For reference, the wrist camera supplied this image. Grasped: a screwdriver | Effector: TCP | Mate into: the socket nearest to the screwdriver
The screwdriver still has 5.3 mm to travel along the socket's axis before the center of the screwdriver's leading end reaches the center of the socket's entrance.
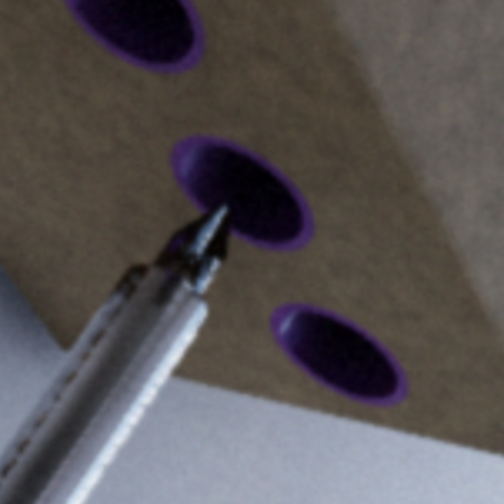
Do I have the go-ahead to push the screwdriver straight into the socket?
Not yet. Tilt the screwdriver's rear end 4° left and 2° to the near side, pivoting on its leading end. Move the screwdriver 5.5 mm to the far side. Then slide it straight in.
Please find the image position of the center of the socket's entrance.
(240, 194)
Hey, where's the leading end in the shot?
(225, 207)
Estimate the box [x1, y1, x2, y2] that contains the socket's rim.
[181, 144, 302, 242]
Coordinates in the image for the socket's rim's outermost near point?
(263, 165)
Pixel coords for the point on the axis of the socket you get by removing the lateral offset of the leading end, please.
(213, 229)
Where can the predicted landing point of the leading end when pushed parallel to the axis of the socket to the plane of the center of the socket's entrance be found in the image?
(254, 171)
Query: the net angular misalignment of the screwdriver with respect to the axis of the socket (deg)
4°
